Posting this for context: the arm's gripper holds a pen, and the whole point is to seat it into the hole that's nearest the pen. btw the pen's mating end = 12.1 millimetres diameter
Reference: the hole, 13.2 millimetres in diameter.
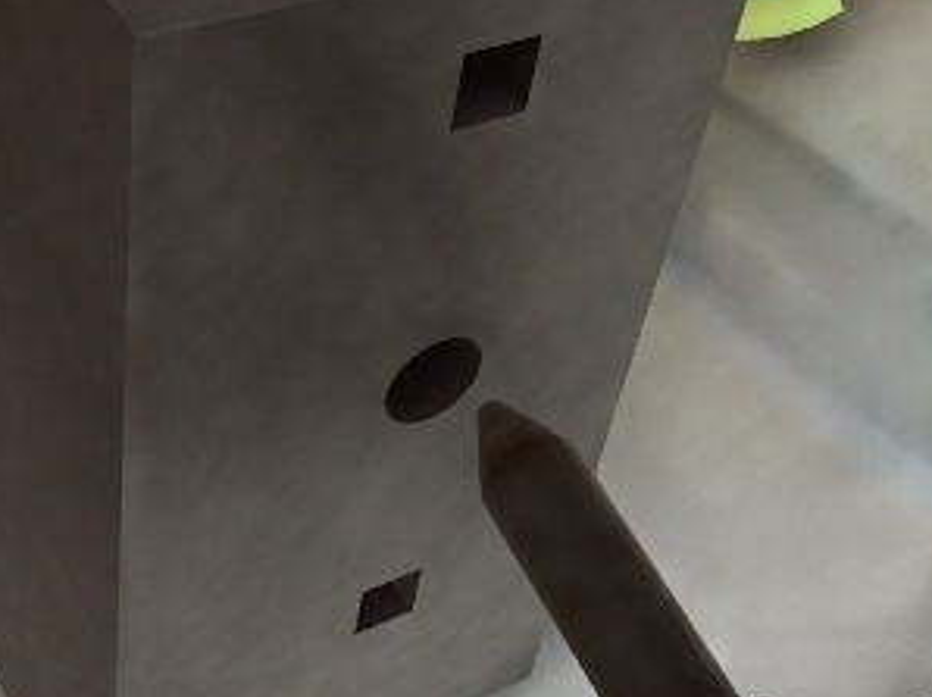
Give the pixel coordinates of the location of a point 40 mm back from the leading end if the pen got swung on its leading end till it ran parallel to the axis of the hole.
(693, 662)

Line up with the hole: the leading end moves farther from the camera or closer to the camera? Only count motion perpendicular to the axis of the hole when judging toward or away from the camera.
Farther

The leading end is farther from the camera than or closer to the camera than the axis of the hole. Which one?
Closer

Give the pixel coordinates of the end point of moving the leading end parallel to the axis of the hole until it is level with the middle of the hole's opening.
(447, 359)

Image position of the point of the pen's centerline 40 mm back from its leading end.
(639, 650)

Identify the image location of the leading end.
(488, 408)

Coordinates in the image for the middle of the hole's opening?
(433, 381)

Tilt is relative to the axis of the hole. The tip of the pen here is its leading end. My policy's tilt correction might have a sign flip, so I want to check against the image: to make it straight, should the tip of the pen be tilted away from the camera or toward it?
The tip should be tilted toward the camera.

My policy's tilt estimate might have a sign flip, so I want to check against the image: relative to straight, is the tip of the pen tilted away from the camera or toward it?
The tip is tilted away from the camera.

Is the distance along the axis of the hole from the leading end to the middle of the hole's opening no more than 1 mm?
No
